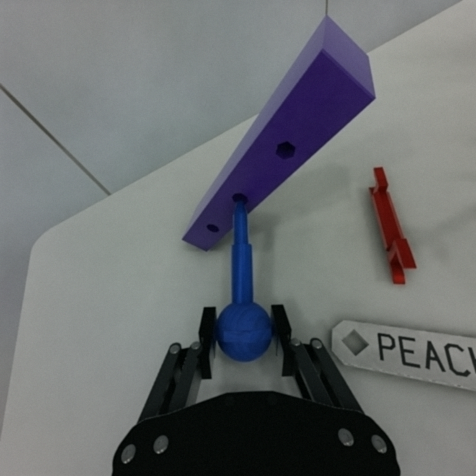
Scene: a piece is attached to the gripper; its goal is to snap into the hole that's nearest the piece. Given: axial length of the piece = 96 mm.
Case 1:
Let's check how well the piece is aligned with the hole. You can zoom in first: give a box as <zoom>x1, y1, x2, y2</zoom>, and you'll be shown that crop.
<zoom>190, 170, 290, 270</zoom>
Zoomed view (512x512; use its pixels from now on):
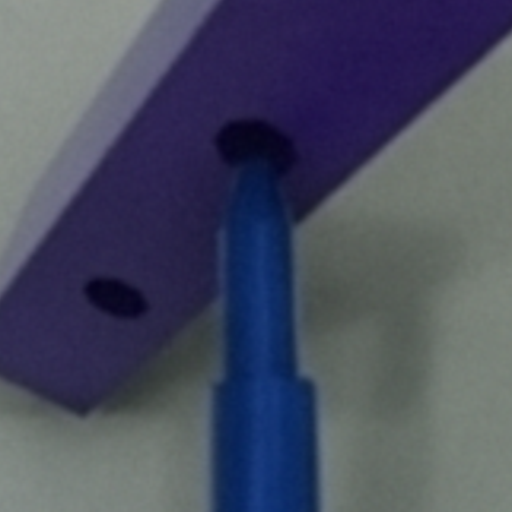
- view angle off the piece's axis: 71°

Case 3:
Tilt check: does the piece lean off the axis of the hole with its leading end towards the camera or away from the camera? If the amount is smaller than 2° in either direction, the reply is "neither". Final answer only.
towards

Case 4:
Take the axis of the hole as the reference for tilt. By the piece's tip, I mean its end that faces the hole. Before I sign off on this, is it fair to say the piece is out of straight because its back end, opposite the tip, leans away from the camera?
Yes
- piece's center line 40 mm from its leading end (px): [265, 476]
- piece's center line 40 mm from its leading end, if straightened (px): [168, 427]

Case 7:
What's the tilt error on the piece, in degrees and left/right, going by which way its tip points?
19° left

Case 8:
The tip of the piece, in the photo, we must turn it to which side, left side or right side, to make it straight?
right
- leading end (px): [255, 163]
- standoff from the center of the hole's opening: 1 mm
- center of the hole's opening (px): [256, 149]
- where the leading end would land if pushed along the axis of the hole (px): [257, 158]

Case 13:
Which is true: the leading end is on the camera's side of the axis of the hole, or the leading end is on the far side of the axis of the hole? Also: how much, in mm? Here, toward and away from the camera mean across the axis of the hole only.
far side, 1 mm

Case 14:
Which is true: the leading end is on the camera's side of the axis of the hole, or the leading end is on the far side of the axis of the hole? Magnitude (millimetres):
far side, 1 mm
